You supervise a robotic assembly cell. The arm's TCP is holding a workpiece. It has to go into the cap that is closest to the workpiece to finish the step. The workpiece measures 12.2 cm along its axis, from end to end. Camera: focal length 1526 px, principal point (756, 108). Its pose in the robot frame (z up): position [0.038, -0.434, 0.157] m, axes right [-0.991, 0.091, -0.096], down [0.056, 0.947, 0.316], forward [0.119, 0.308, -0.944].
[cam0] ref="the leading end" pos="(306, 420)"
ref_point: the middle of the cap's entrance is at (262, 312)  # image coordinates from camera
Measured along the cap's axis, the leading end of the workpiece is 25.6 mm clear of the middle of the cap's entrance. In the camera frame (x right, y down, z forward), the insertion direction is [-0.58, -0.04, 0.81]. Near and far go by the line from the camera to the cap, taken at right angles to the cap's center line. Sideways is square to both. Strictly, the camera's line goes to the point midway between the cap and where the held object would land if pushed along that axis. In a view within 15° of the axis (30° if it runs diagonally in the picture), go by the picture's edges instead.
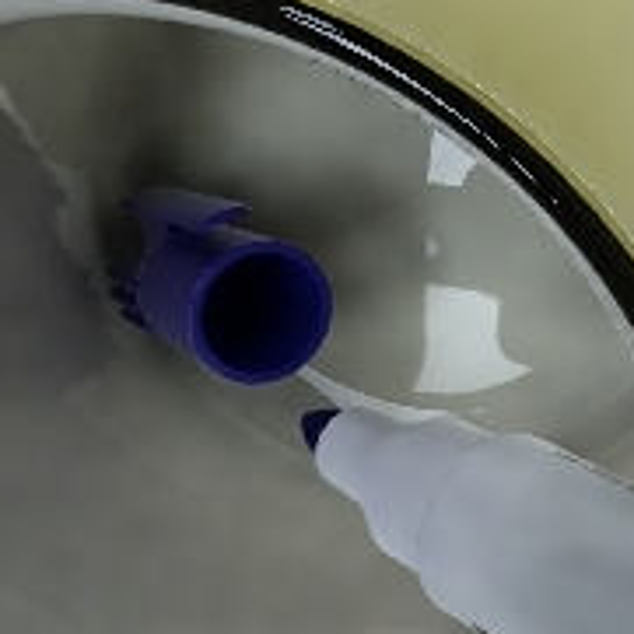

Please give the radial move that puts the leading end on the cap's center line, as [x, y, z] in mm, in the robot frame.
[-3.4, -4.8, -4.2]
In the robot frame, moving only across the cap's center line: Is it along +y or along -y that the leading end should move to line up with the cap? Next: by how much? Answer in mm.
-y, 5 mm
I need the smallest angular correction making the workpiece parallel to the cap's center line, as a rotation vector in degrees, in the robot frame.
[6, 10, 8]
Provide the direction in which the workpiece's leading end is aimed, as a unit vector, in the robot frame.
[0.79, -0.01, -0.61]
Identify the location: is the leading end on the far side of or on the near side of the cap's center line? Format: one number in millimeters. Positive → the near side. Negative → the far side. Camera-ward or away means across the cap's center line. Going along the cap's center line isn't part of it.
0
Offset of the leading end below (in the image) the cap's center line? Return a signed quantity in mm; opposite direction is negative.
7
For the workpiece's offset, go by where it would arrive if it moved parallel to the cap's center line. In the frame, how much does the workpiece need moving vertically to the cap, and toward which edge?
7 mm, toward the top edge
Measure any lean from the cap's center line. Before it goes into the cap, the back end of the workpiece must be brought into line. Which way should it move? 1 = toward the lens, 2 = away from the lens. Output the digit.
1
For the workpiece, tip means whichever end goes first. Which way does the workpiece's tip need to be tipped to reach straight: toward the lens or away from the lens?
Away from the lens, by 14°.
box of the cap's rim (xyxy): [201, 252, 321, 372]
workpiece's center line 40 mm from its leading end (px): (587, 575)
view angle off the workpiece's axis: 37 degrees
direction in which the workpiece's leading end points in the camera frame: [-0.73, -0.16, 0.66]
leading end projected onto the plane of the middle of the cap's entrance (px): (225, 371)
